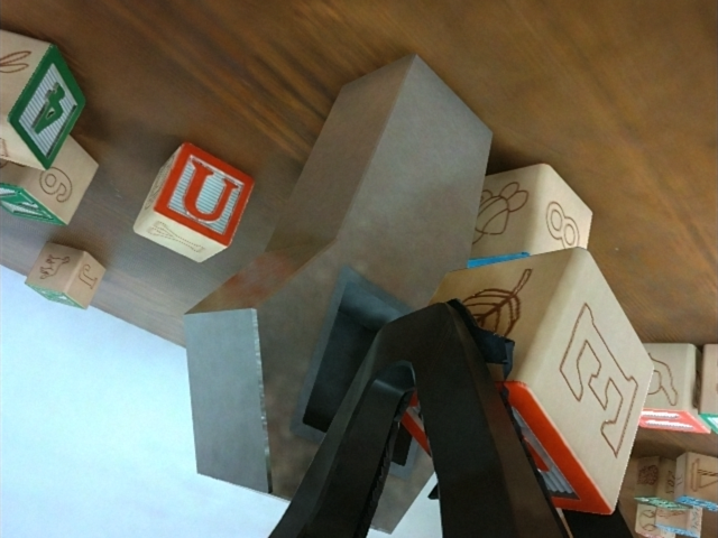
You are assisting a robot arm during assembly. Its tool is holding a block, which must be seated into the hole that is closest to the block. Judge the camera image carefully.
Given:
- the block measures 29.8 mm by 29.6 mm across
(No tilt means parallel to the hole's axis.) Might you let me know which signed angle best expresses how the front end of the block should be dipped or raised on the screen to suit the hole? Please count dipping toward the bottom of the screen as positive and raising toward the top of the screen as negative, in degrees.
-3°
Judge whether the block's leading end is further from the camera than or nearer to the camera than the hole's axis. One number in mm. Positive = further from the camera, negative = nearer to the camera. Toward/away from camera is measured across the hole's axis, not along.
0.2
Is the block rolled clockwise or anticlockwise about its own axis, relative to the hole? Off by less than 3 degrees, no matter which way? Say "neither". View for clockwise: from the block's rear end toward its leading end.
Clockwise
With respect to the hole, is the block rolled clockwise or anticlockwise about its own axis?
Clockwise
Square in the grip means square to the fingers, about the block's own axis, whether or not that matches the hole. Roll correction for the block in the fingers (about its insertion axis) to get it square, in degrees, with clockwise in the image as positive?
-14°
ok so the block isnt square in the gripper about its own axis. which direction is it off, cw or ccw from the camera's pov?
cw
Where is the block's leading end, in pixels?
(451, 380)
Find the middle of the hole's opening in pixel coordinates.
(377, 375)
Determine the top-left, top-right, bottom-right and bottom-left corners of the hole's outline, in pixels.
(347, 278), (437, 337), (404, 467), (301, 422)
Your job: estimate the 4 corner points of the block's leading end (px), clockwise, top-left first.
(443, 271), (515, 374), (460, 496), (371, 387)
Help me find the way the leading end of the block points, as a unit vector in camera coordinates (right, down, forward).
[-0.67, 0.16, 0.73]
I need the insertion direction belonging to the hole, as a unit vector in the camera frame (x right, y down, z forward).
[-0.67, 0.10, 0.73]
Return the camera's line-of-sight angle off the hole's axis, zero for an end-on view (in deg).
44 degrees
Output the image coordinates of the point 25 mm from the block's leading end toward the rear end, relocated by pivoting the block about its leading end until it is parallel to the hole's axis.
(573, 386)
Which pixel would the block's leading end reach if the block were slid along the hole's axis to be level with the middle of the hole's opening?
(377, 377)
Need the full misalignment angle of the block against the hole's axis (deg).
3 degrees
